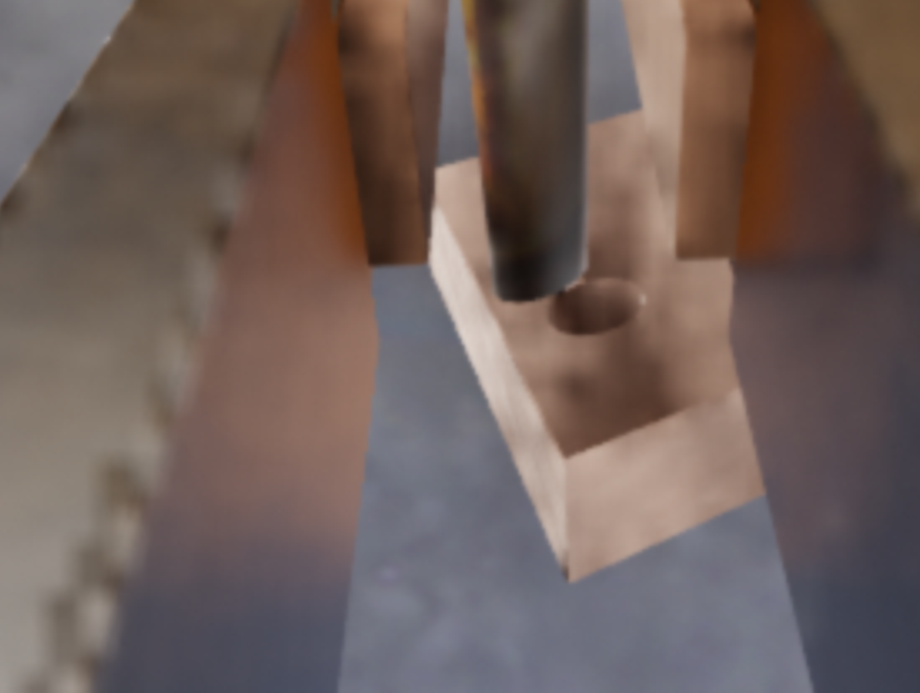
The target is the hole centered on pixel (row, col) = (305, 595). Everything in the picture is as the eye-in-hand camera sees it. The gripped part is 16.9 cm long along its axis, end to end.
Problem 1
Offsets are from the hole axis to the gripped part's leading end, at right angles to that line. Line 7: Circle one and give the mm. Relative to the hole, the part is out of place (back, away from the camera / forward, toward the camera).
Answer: Forward, toward the camera, 15.7 mm
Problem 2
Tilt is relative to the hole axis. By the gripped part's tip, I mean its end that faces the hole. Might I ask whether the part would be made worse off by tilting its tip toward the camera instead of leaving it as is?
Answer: No
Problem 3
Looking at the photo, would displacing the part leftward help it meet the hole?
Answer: No
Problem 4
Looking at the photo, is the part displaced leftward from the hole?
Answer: Yes
